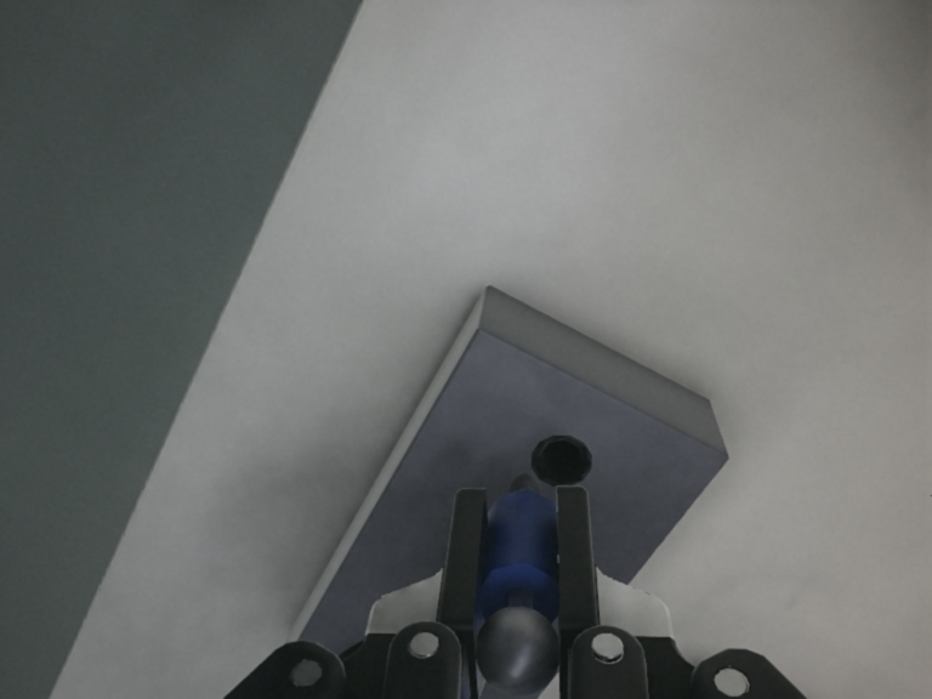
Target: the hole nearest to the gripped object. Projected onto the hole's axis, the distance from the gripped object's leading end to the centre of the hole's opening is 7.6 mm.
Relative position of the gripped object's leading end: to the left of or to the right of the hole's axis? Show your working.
Leading end at (525, 482), hole at (561, 461)
Gap along the axis ≈ 7.6 mm
Pushed straight in, it lands at (526, 465)
Its miss has a component of 34.8 px left
Scale that way ≈ 4.01 px/mm
Offset = 34.8 / 4.01 = 8.7 mm
So: Left
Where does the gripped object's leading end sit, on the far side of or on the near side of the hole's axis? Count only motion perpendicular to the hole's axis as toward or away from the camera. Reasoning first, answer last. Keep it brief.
Leading end at (525, 482), hole at (561, 461)
Gap along the axis ≈ 7.6 mm
Pushed straight in, it lands at (526, 465)
Its miss has a component of 5.4 px to the far side
Scale that way ≈ 3.4 px/mm
Offset = 5.4 / 3.4 = 1.6 mm
So: Far side
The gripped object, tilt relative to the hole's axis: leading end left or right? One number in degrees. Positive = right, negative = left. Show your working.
Leading end at (525, 482)
50 mm back along its center line: (519, 614)
If it were straight, that would be at (515, 630)
The difference has a component of 3.4 px right
At about 5.33 px/mm, that's 3.4 / 5.33 = 0.6 mm
Its back end leans asin(0.6 / 50) = 1° that way, so its leading end points left
So: -1
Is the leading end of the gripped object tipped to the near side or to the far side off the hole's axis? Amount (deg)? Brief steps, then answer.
Leading end at (525, 482)
50 mm back along its center line: (519, 614)
If it were straight, that would be at (515, 630)
The difference has a component of 16.3 px to the near side
At about 4.09 px/mm, that's 16.3 / 4.09 = 4.0 mm
Its back end leans asin(4.0 / 50) = 5° that way, so its leading end points to the far side
So: Far side, 5°
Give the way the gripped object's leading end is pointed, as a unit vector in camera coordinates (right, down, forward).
[0.09, -0.35, 0.93]
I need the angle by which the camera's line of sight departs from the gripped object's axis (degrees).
29°
